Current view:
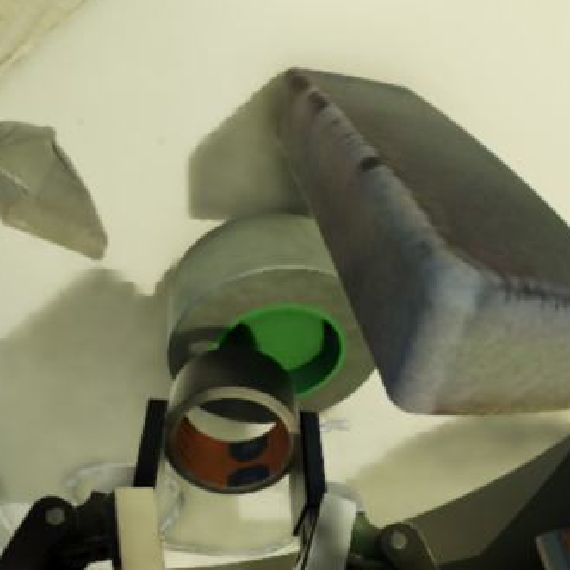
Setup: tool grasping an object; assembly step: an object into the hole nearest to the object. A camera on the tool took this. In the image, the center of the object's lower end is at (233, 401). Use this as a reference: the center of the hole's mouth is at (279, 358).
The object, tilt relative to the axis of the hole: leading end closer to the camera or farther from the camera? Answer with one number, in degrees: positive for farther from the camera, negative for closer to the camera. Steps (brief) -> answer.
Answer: If it were straight, the object would be seen about 51° from end-on
It's seen about 35° from end-on
Its back end leans 51 - 35 = 16° closer to the camera, so its leading end points farther from the camera
Answer: 16

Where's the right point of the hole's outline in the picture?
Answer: (341, 349)

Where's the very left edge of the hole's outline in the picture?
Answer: (216, 367)

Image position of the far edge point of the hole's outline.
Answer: (282, 397)

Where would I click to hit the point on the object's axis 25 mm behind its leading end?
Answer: (232, 445)

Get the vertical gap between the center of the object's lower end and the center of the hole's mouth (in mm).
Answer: 21.0 mm

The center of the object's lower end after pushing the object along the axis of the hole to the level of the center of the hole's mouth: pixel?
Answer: (229, 360)

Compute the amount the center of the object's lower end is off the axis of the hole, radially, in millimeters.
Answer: 20.1 mm

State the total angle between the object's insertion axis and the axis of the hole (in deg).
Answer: 17°
